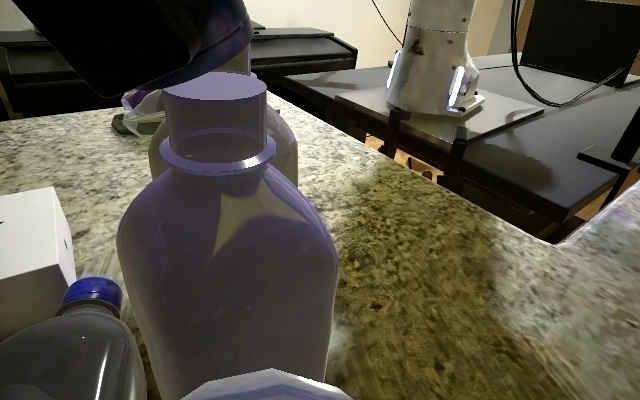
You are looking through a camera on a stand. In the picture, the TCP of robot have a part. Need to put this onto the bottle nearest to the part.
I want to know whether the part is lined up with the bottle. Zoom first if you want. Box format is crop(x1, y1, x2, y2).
crop(70, 0, 320, 250)
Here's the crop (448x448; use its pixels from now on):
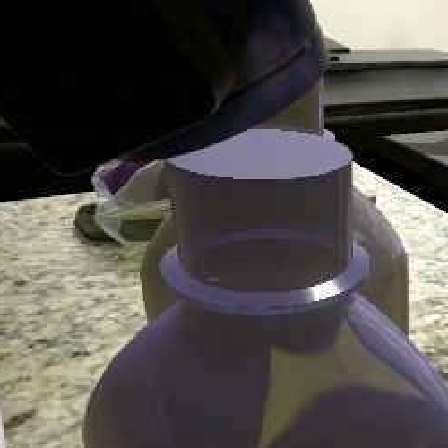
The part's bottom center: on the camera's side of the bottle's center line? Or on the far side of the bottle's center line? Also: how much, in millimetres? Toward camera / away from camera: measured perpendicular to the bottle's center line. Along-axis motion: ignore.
Camera's side, 5 mm
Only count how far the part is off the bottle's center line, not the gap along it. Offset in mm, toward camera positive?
5 mm
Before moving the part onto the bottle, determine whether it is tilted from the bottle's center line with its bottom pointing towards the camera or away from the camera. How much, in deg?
Away, 6°
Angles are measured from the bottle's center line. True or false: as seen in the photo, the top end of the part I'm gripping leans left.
True
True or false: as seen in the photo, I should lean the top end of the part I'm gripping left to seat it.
False
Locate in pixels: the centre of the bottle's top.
[260, 150]
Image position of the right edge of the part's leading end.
[329, 52]
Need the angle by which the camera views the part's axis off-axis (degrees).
74°
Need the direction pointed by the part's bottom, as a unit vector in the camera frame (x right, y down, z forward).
[0.26, 0.68, 0.69]
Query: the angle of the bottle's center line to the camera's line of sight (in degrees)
75°
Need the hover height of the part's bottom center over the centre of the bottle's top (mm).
8 mm
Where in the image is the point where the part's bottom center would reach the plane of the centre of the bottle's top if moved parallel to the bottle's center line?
[225, 160]
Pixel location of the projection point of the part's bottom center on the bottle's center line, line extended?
[256, 90]
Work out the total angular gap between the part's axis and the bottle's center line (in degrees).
23°
